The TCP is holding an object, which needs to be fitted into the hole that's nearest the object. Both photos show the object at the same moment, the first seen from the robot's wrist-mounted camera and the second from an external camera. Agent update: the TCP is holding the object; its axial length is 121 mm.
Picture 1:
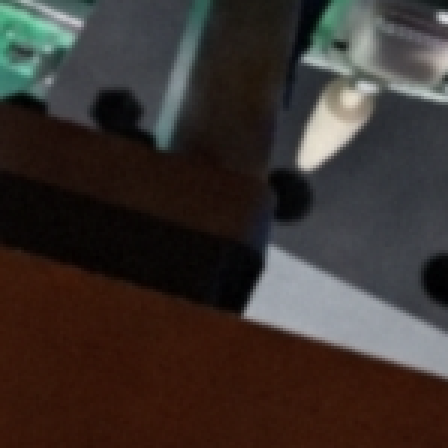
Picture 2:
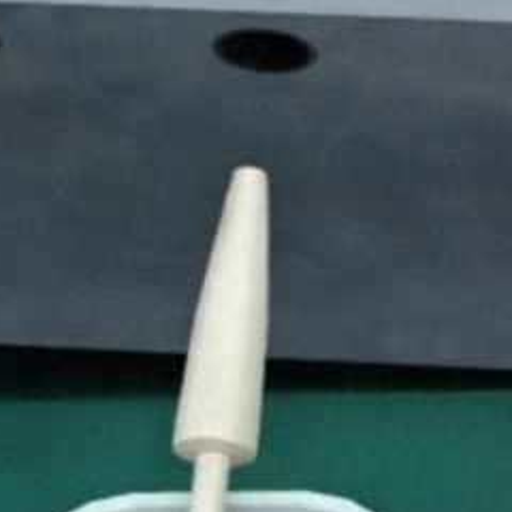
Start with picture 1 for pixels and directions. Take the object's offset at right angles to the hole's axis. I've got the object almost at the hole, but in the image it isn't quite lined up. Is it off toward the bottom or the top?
top

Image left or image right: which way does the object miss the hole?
Image right

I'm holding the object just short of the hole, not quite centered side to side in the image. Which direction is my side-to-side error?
Rightward.

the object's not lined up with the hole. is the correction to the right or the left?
to the left
